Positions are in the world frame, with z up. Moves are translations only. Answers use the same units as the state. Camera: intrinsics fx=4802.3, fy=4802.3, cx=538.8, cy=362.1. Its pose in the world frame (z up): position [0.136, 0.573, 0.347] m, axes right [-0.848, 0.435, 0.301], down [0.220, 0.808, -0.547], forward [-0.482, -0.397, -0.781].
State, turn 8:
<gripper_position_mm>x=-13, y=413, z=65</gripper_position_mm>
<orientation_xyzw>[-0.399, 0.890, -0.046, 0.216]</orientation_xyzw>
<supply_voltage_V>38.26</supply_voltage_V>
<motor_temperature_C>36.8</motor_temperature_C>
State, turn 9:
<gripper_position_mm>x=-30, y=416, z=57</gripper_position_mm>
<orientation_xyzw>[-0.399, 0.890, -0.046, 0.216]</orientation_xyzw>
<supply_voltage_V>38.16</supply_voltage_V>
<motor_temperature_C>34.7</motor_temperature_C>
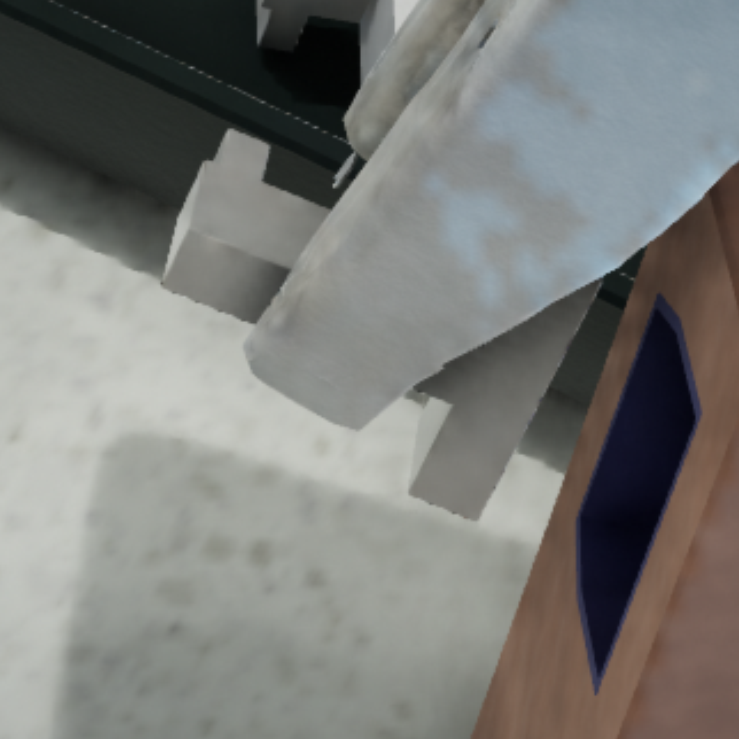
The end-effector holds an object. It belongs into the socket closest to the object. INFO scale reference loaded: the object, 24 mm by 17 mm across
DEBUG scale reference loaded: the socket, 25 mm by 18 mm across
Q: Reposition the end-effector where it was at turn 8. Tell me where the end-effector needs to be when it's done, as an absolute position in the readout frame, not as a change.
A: x=-13, y=413, z=65
